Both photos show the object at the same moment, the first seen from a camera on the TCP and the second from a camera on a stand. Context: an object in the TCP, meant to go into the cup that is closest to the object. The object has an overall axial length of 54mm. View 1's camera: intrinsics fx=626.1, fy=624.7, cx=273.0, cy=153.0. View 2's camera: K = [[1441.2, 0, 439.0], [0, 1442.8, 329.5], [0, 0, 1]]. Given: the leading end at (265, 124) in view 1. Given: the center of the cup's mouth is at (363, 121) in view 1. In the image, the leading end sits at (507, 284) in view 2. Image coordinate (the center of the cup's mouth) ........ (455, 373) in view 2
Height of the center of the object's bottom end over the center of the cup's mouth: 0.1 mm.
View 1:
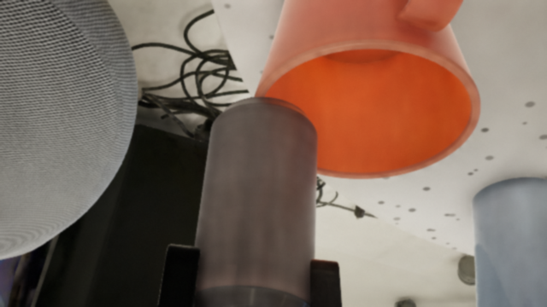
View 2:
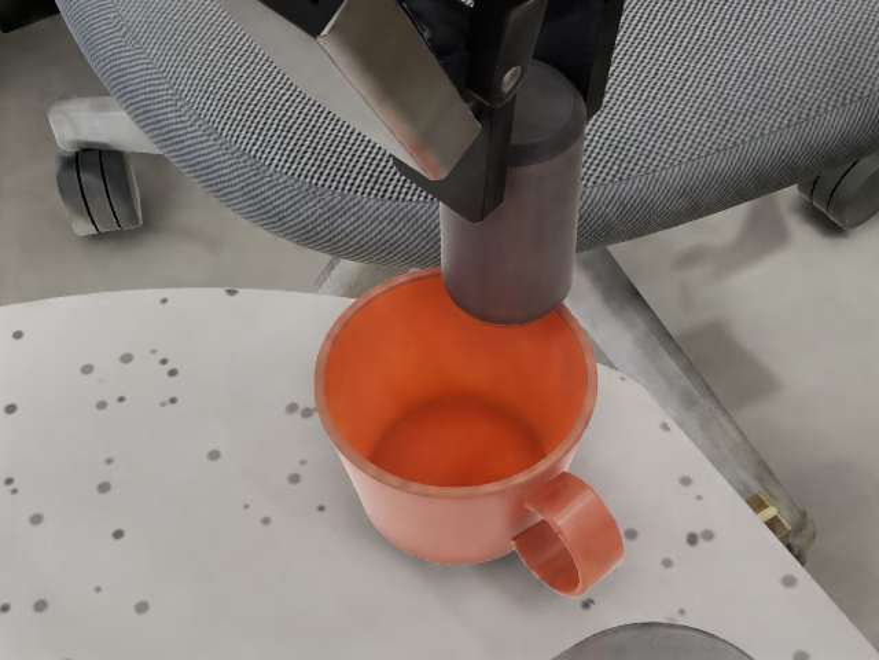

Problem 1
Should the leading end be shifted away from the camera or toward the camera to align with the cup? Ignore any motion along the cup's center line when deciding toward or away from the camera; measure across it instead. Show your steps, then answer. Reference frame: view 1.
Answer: View 1: leading end at (265, 124), cup at (363, 121)
View 2: leading end at (507, 284), cup at (455, 373)
Let g be the gap along the axis, d the offset away from view 1's camera, and s the offset to the right in view 1
s ≈ -25.6 mm
In view 1 it looks -0.2 mm out along the axis: 0.8 g + 0.59 d + 0.06 s = -0.2
In view 2 it looks 11.7 mm across the axis (right is positive): -0.85 d - 0.52 s = 11.7
Solving: g = 0.3 mm, d = 1.9 mm
Final answer: Toward
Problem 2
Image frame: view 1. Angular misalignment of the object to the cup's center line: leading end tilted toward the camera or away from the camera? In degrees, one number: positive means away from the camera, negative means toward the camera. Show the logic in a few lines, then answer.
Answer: If it were straight, the object would be seen about 54° from end-on
It's seen about 54° from end-on
Its back end leans 54 - 54 = 0°
Final answer: 0
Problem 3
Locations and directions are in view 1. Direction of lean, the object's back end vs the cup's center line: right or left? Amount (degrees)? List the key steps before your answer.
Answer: Leading end at (265, 124)
30 mm back along its center line: (256, 226)
If it were straight, that would be at (257, 226)
The difference has a component of 0.6 px left
At about 4.21 px/mm, that's 0.6 / 4.21 = 0.1 mm
Its back end leans asin(0.1 / 30) = 0° that way
Final answer: 0°
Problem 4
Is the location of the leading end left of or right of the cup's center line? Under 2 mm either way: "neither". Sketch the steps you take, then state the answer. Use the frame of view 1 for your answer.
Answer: Leading end at (265, 124), cup at (363, 121)
Gap along the axis ≈ 0.1 mm
Pushed straight in, it lands at (265, 124)
Its miss has a component of 98.2 px left
Scale that way ≈ 3.84 px/mm
Offset = 98.2 / 3.84 = 25.6 mm
Final answer: Left
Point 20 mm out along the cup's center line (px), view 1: (365, 188)
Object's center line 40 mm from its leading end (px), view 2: (510, 152)
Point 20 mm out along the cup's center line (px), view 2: (453, 312)
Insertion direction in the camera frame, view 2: [0.03, 0.61, 0.79]
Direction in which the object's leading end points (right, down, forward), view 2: [0.02, 0.61, 0.79]
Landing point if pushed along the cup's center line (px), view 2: (507, 284)
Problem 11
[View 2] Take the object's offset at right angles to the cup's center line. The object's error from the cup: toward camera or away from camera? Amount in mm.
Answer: Away from camera, 23.2 mm.
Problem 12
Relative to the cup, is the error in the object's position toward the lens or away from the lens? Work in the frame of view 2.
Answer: Away from the lens
